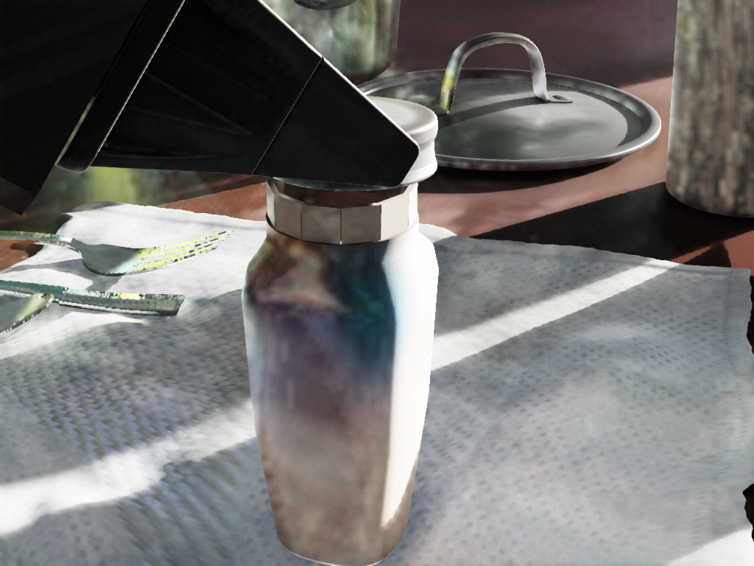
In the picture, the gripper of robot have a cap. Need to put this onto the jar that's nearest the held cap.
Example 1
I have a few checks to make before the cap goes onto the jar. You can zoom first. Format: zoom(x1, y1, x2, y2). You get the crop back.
zoom(230, 40, 530, 340)
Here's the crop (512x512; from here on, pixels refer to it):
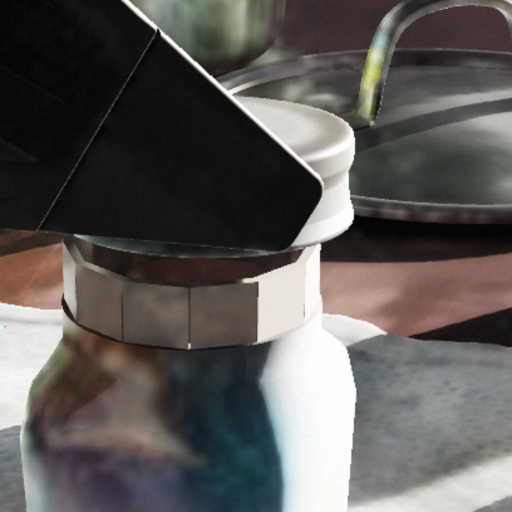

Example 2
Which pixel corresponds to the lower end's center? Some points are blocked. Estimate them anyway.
(205, 215)

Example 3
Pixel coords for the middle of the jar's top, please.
(191, 240)

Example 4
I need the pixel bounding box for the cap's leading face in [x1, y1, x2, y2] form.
[56, 177, 353, 259]

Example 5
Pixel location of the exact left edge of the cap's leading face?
(56, 214)

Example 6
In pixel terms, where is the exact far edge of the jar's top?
(191, 198)

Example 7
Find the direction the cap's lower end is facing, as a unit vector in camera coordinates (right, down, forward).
[-0.01, 0.93, 0.37]

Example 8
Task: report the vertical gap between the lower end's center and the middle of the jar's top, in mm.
2.0

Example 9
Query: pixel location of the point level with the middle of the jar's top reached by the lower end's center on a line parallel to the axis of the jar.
(205, 228)

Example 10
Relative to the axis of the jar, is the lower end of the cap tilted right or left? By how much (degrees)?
0°

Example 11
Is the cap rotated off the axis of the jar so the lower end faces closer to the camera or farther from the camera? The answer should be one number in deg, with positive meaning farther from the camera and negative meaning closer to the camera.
-4

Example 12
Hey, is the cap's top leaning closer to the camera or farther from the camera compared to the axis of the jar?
Farther

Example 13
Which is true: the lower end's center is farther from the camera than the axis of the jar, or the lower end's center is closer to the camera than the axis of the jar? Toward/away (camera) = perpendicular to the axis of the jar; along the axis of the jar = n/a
Farther

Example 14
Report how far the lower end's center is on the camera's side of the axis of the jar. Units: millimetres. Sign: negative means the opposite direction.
-4.6
